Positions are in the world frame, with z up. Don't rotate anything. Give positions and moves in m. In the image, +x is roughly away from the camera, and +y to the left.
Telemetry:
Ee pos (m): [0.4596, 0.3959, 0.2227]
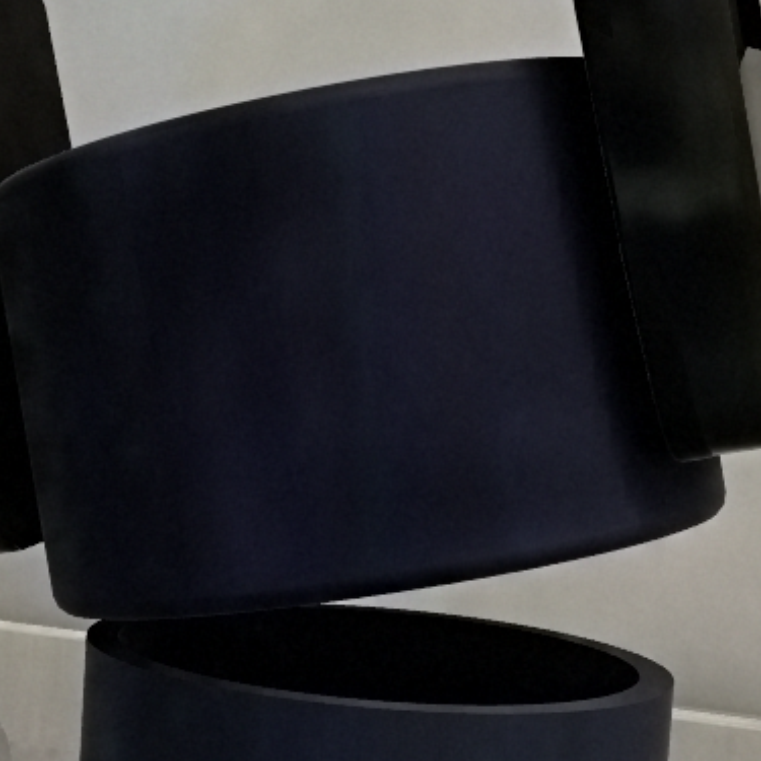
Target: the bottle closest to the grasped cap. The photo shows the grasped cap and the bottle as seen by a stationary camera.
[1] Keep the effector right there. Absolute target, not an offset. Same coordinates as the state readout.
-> [0.4596, 0.3959, 0.2227]
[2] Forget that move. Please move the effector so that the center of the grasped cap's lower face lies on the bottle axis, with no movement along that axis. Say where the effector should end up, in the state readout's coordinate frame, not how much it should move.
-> [0.4578, 0.3962, 0.2227]
